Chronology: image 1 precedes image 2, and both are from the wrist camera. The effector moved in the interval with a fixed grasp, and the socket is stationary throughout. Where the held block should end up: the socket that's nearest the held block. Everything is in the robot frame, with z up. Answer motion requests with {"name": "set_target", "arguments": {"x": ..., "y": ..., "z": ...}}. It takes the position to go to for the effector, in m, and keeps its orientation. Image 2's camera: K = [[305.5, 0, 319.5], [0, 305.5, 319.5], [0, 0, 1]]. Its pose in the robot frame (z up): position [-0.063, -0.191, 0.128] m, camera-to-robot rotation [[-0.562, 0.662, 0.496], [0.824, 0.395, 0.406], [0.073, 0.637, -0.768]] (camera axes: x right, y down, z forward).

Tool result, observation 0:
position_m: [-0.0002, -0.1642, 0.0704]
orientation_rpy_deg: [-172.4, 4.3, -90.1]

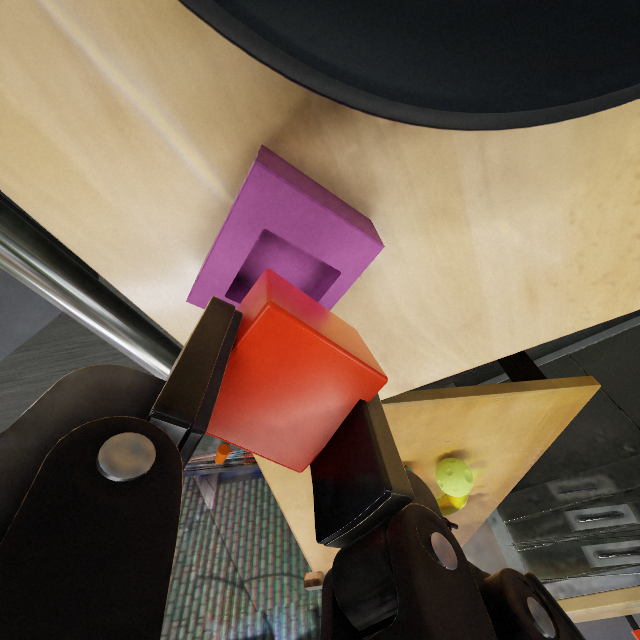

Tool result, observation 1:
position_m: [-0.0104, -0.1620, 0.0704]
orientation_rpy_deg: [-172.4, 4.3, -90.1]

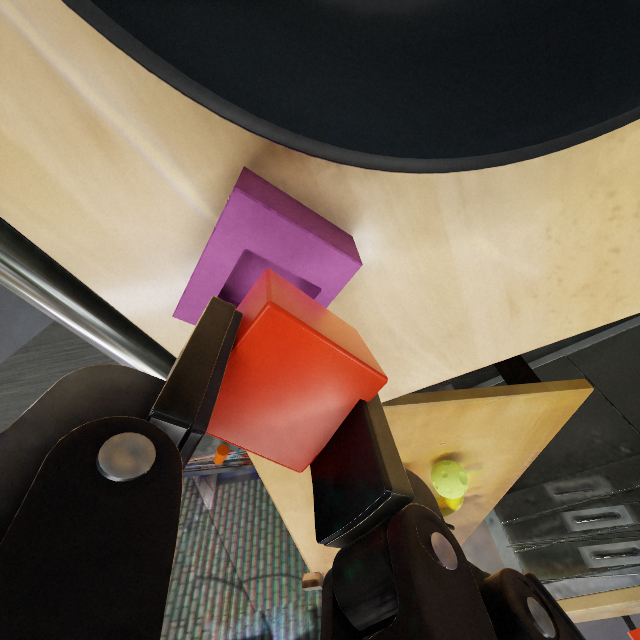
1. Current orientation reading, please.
[-172.4, 4.3, -90.1]
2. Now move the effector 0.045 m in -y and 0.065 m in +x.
{"name": "set_target", "arguments": {"x": 0.0546, "y": -0.2070, "z": 0.0704}}
